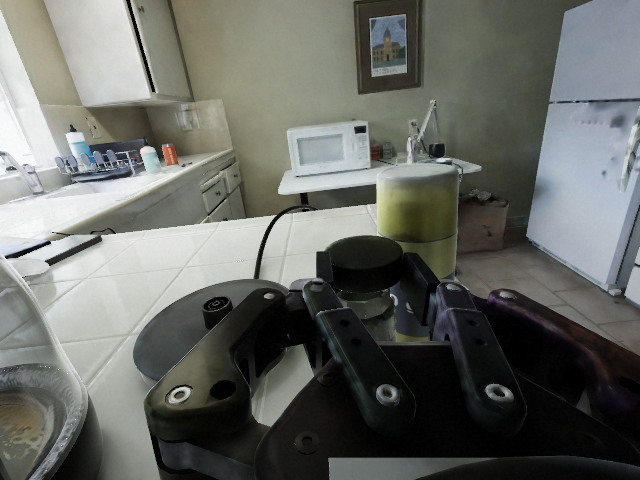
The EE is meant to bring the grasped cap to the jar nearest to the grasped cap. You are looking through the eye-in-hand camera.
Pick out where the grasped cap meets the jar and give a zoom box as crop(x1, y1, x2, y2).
crop(280, 200, 420, 340)
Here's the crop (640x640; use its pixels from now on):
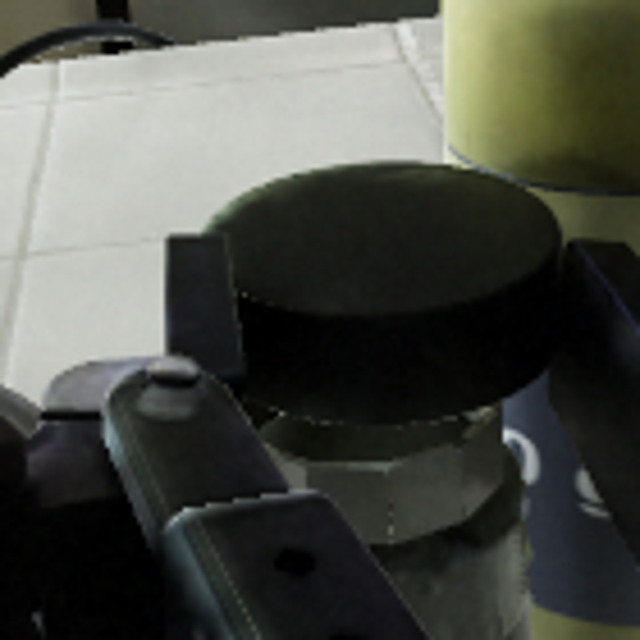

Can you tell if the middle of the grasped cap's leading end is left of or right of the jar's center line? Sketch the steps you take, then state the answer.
Leading end at (380, 332), jar at (360, 388)
Gap along the axis ≈ 13.3 mm
Pushed straight on, it lands at (386, 422)
Its miss has a component of 23.4 px right
Scale that way ≈ 7.63 px/mm
Offset = 23.4 / 7.63 = 3.1 mm
Final answer: right

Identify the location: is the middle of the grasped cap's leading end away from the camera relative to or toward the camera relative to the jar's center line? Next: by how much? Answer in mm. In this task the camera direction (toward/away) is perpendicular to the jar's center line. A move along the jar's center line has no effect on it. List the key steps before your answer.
Leading end at (380, 332), jar at (360, 388)
Gap along the axis ≈ 13.3 mm
Pushed straight on, it lands at (386, 422)
Its miss has a component of 35.0 px toward the camera
Scale that way ≈ 4.03 px/mm
Offset = 35.0 / 4.03 = 8.7 mm
Final answer: toward, 8.7 mm

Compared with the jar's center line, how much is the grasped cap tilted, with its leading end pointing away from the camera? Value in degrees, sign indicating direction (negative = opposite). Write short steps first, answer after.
If it were straight, the grasped cap would be seen about 61° from end-on
It's seen about 60° from end-on
Its tail end leans 61 - 60 = 1° toward the camera, so its leading end points away from the camera
Final answer: 1

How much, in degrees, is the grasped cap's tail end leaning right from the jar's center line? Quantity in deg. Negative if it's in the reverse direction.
0
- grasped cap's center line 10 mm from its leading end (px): (375, 261)
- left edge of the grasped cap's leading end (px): (205, 342)
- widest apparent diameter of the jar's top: 283 px
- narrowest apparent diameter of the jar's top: 148 px
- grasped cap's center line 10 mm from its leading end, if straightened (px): (375, 260)
